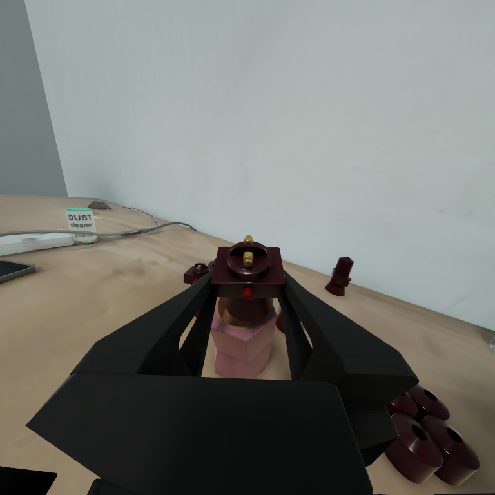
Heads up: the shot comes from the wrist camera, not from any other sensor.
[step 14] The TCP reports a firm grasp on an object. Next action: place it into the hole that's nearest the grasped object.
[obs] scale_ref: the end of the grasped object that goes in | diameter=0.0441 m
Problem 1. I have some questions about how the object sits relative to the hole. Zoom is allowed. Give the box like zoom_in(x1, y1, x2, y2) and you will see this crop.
zoom_in(180, 190, 370, 380)
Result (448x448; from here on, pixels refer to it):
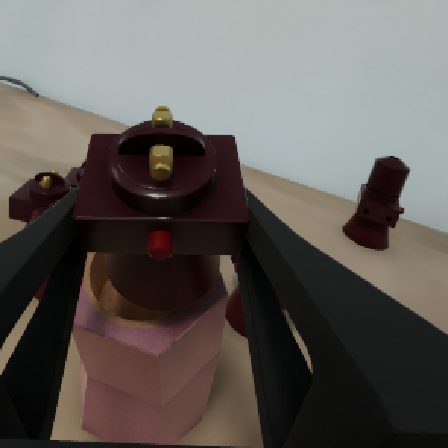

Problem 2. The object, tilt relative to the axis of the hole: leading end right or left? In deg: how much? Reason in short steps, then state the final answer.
Leading end at [162, 251]
50 mm back along its center line: [161, 165]
If it were straight, that would be at [157, 149]
The difference has a component of 2.6 px right
At about 3.38 px/mm, that's 2.6 / 3.38 = 0.8 mm
Its back end leans asin(0.8 / 50) = 1° that way, so its leading end points left
Answer: 1 degree left

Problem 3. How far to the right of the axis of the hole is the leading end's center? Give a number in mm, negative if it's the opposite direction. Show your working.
Leading end at [162, 251], hole at [144, 267]
Gap along the axis ≈ 14.0 mm
Pushed straight in, it lands at [163, 273]
Its miss has a component of 18.7 px right
Scale that way ≈ 2.45 px/mm
Offset = 18.7 / 2.45 = 7.6 mm
Answer: 7.6

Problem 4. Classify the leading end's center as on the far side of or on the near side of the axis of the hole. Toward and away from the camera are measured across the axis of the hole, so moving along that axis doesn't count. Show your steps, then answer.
Leading end at [162, 251], hole at [144, 267]
Gap along the axis ≈ 14.0 mm
Pushed straight in, it lands at [163, 273]
Its miss has a component of 7.8 px to the near side
Scale that way ≈ 2.16 px/mm
Offset = 7.8 / 2.16 = 3.6 mm
Answer: near side

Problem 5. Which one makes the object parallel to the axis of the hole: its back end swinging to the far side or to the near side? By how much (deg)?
8 degrees to the far side

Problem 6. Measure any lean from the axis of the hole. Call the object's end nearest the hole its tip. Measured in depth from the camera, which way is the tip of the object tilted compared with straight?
Away from the camera
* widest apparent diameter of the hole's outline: 110 px
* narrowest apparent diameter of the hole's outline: 96 px
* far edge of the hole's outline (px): [141, 224]
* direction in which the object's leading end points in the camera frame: [0.01, 0.72, 0.69]
